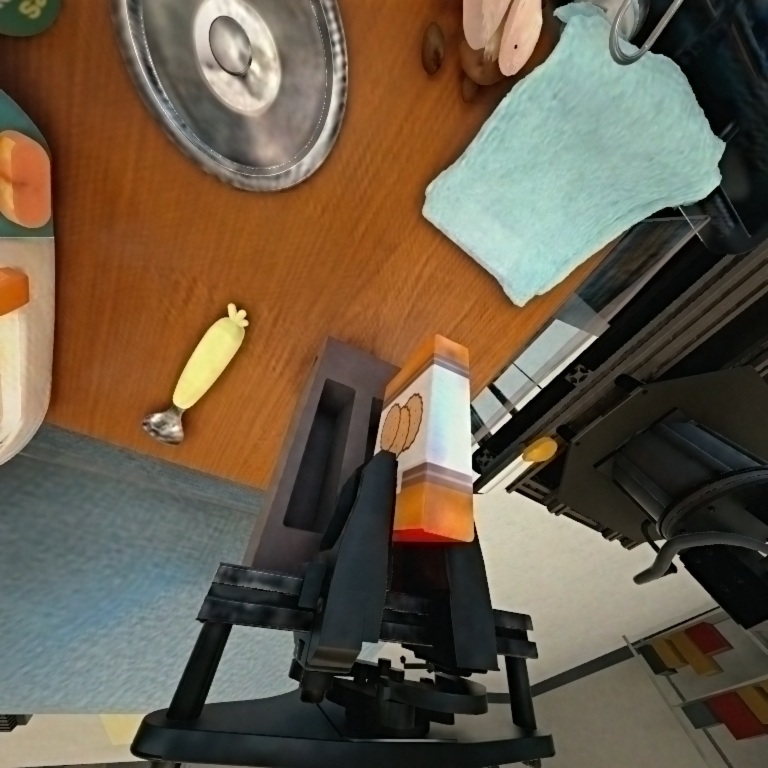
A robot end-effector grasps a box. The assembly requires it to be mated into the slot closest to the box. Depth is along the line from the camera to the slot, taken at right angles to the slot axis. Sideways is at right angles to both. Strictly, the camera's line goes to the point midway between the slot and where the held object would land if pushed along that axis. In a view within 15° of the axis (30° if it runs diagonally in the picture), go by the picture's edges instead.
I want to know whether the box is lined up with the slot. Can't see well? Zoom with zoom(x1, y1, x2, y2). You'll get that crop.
zoom(270, 350, 560, 640)
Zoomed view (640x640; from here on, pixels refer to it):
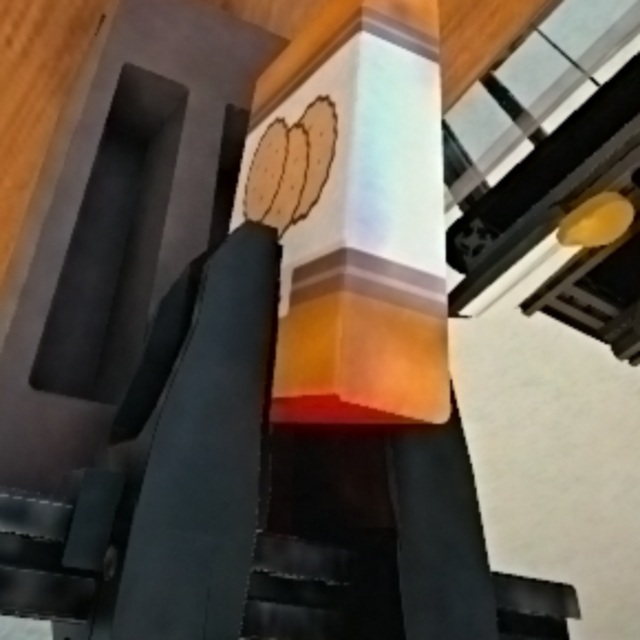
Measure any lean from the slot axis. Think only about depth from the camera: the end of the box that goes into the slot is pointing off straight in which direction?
Away from the camera
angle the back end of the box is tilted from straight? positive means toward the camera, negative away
+9°
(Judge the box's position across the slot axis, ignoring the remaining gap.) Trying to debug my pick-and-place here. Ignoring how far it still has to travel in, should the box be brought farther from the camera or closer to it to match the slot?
Closer
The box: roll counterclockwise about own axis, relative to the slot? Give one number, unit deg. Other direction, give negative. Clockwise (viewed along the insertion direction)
-1
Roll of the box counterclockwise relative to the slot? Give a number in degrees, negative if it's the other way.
-1
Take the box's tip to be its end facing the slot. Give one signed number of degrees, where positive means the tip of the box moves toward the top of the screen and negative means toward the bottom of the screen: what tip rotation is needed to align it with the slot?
-3
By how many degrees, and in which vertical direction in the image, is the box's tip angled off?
3° up
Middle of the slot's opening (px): (245, 241)
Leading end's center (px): (265, 226)
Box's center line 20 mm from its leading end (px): (311, 198)
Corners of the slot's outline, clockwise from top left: (226, 101), (285, 125), (273, 437), (185, 420)
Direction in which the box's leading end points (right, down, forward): [-0.41, 0.46, 0.78]
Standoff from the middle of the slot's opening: 6.6 mm
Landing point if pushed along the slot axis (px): (251, 237)
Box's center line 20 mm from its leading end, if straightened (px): (317, 186)
